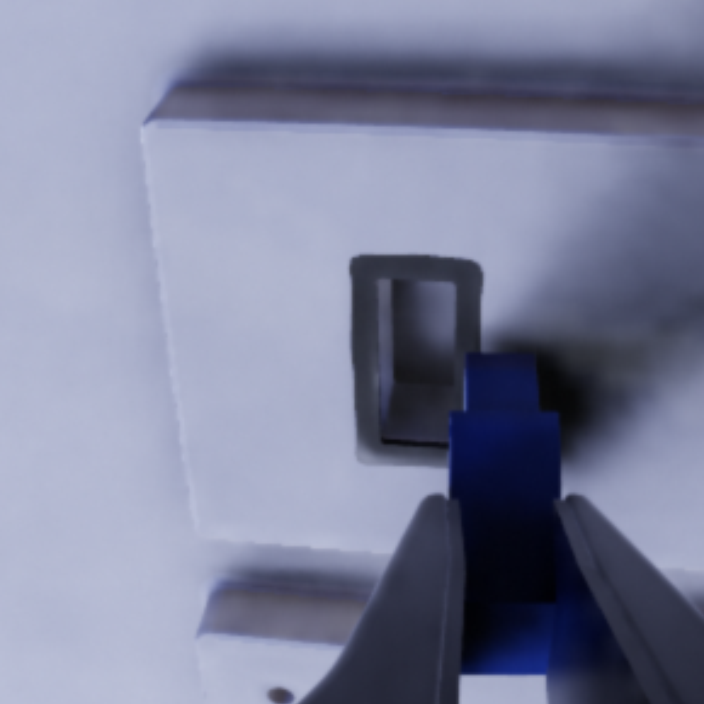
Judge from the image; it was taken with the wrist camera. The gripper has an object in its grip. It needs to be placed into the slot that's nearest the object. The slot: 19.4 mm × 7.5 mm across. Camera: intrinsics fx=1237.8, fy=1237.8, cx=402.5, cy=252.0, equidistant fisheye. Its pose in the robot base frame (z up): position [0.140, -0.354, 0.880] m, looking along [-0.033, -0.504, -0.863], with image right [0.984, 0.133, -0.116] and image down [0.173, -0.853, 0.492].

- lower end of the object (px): [496, 426]
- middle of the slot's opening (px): [416, 367]
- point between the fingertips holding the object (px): [496, 526]
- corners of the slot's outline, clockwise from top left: [375, 277], [457, 282], [453, 449], [378, 444]
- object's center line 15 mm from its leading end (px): [500, 541]
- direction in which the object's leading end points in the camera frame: [0.03, -0.56, 0.83]
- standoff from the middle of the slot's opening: 1.1 mm
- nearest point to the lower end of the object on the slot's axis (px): [414, 374]
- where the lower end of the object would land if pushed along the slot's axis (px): [497, 419]
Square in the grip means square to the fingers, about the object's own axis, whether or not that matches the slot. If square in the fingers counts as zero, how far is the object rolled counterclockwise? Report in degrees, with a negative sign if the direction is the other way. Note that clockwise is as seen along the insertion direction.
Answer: 0
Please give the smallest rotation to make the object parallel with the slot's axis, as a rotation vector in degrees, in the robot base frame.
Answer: [-4, -5, 0]
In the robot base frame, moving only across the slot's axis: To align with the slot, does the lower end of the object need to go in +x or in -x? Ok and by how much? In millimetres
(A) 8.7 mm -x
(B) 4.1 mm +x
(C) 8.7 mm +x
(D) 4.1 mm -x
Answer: A
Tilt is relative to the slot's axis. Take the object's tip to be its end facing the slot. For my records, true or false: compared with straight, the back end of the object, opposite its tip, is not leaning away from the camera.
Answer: False
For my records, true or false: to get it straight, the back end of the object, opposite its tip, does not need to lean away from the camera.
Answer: True
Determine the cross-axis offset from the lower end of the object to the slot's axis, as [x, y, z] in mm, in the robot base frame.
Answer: [-8.7, 4.5, 0.0]
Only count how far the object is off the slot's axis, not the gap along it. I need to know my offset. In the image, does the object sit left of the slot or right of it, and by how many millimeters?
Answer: Right of it, 8.4 mm
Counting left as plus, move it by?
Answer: 8.4 mm
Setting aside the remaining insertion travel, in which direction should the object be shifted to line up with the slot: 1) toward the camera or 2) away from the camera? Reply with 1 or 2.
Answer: 1
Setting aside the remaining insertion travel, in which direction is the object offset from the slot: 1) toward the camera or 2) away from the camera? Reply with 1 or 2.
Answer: 2
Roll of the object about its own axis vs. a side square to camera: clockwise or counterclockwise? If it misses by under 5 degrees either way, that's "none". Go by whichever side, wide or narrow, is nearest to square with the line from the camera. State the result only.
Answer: none
